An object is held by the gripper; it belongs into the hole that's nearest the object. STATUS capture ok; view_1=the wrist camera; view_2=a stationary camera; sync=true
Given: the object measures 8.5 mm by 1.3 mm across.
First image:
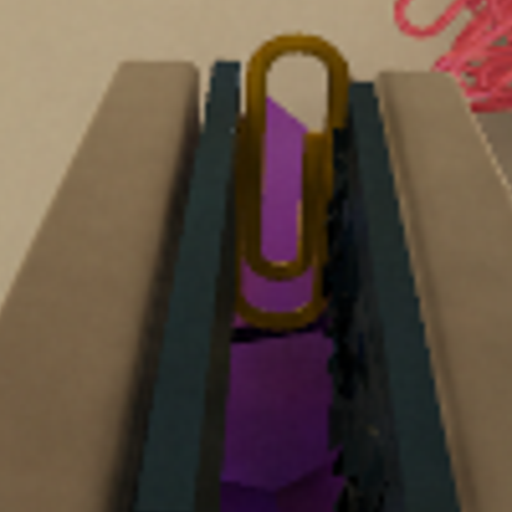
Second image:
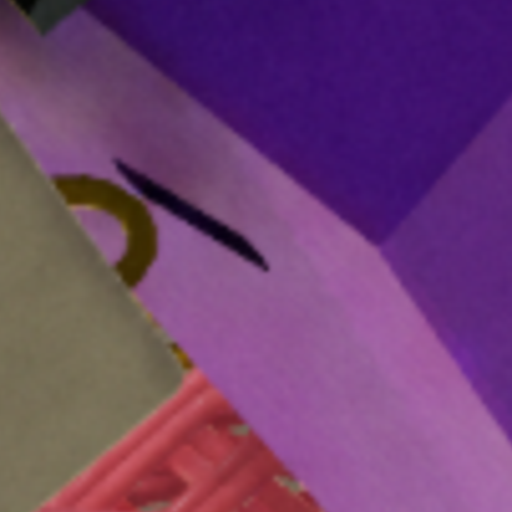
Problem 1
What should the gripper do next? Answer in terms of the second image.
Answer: Swing the object's tail end 21.5° right and 8.0° to the far side, pivoting on its leading end. Roll it 4.8° counterclockwise, as seen from its tail end. Shift the object 1.8 mm right and 1.0 mm to the far side. Then guide it straight in.

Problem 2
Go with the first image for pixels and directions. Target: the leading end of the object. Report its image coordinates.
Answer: [275, 327]

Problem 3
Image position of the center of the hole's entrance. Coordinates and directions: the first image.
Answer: [269, 330]

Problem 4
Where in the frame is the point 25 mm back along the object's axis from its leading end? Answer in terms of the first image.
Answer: [287, 86]

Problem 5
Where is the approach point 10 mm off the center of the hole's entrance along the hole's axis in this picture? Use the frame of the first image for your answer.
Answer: [247, 223]

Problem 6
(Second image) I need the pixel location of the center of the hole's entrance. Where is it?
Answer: [190, 214]

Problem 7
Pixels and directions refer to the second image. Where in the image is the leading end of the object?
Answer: [146, 205]

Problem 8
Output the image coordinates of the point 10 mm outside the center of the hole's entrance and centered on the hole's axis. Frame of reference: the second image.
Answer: [48, 378]

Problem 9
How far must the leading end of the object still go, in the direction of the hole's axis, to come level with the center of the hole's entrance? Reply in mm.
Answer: 1.3 mm

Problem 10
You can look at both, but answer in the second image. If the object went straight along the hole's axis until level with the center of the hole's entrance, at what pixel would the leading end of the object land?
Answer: [164, 185]

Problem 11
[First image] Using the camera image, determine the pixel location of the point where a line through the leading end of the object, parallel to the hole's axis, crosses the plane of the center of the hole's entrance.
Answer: [278, 340]
